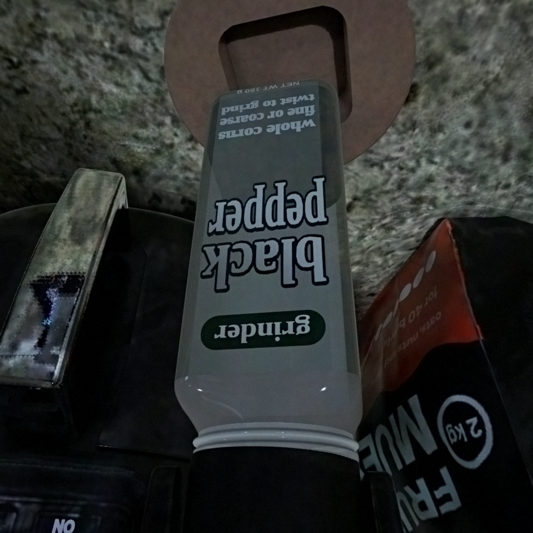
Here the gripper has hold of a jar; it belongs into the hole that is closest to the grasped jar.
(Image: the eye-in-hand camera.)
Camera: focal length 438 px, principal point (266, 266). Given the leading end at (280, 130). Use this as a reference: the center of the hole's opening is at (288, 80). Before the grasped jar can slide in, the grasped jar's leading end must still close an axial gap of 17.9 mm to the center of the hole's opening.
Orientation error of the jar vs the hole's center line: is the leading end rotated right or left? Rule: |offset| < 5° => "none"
none
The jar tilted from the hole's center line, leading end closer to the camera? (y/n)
yes
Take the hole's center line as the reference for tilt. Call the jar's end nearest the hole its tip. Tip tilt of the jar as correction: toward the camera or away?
As correction, the tip should be tilted 11° away from the camera.
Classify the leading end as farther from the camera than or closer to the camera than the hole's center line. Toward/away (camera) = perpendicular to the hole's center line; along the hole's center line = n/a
farther
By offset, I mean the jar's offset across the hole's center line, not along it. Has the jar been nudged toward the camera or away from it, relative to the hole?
Away from it
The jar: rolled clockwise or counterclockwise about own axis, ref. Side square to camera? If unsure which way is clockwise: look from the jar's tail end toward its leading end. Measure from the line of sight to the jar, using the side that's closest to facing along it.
counterclockwise
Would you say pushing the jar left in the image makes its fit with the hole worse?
Yes
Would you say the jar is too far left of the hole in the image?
Yes
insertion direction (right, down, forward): [0.02, -0.75, 0.66]
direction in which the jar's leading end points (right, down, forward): [0.03, -0.86, 0.51]
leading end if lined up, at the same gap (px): (289, 100)
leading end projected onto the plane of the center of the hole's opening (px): (280, 109)
